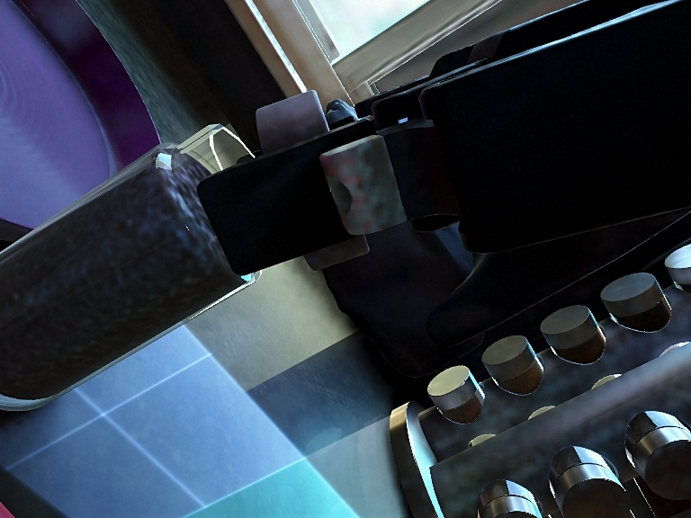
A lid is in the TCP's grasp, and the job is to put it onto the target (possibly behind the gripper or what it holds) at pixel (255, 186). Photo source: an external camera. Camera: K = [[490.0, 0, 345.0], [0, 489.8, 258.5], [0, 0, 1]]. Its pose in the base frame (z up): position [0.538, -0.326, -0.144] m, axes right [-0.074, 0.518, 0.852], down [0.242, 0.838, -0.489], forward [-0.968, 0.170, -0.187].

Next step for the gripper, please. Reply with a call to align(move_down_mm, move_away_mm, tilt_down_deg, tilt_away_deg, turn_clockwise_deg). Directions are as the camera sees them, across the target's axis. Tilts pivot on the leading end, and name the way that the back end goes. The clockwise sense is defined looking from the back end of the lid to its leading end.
align(-5.4, -0.2, -13, -5, 0)
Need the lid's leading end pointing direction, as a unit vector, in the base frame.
[0.10, -0.21, -0.97]
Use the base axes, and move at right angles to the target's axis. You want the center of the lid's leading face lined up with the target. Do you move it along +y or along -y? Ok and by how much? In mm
5 mm -y
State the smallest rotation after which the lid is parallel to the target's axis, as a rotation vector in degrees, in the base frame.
[12, 6, 0]
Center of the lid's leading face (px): [287, 192]
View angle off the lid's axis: 83°
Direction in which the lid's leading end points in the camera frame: [-0.95, 0.32, 0.05]
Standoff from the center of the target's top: 6 mm
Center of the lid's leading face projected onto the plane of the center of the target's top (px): [267, 204]
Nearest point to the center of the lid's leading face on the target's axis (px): [276, 173]
